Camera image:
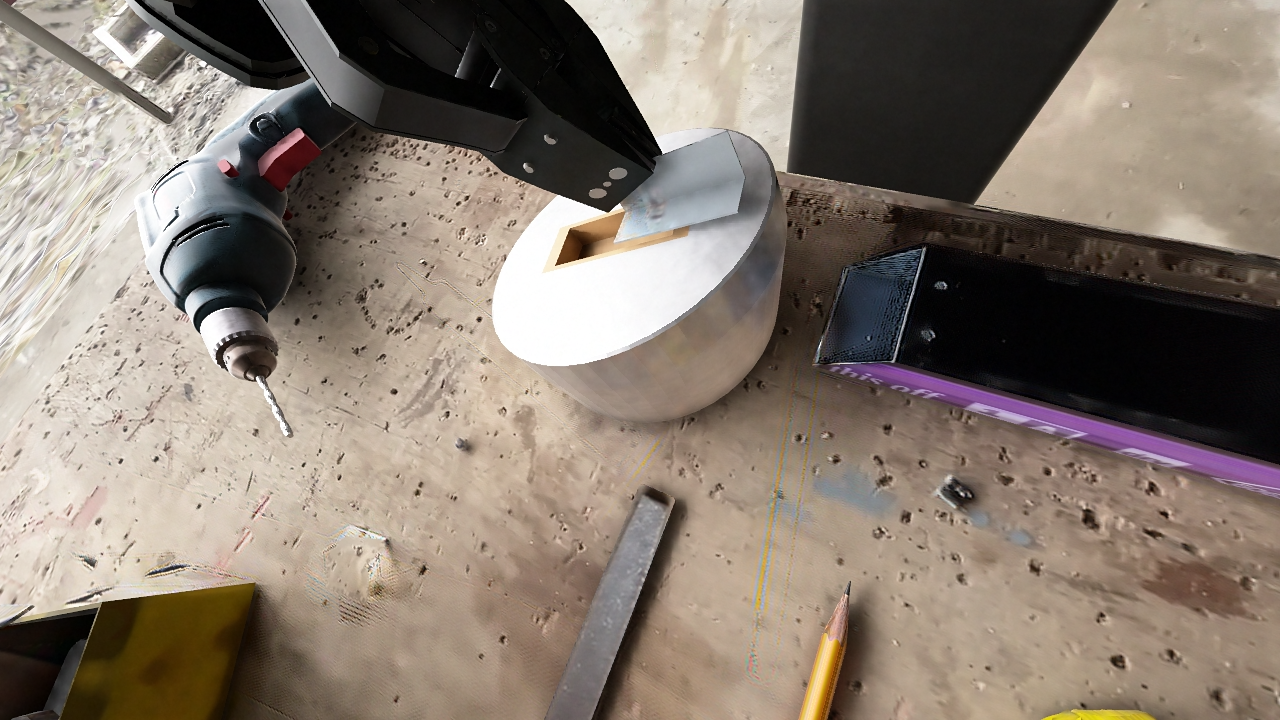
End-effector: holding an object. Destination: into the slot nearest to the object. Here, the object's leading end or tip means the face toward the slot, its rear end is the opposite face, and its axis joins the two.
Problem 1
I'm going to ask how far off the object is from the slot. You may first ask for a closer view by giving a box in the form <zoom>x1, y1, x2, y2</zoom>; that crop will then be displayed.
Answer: <zoom>400, 0, 960, 560</zoom>
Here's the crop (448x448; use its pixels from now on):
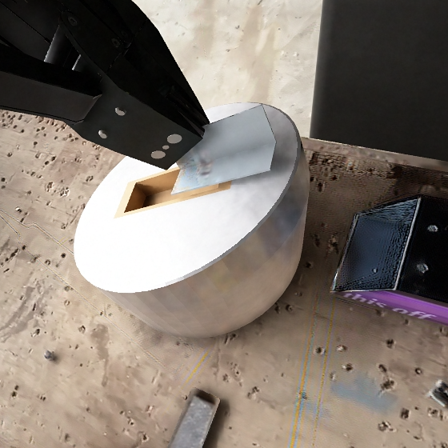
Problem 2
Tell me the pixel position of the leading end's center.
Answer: (221, 170)
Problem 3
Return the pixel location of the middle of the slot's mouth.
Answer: (172, 185)
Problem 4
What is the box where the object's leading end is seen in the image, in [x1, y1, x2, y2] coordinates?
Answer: [171, 141, 276, 195]
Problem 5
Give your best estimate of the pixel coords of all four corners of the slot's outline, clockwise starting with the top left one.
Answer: (135, 182), (225, 154), (217, 188), (123, 213)
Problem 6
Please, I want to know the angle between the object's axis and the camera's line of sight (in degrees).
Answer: 59
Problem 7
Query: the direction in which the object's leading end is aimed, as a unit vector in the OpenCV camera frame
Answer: [0.49, 0.54, 0.68]
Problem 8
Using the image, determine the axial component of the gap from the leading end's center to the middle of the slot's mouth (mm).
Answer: 3.7
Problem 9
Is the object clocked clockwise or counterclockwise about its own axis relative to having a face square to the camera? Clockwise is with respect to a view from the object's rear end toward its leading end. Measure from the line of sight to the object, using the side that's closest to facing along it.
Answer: Clockwise
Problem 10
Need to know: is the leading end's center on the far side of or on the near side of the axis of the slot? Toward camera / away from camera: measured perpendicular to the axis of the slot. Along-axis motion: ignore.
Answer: Near side
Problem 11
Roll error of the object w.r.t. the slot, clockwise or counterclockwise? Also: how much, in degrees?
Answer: 4° clockwise
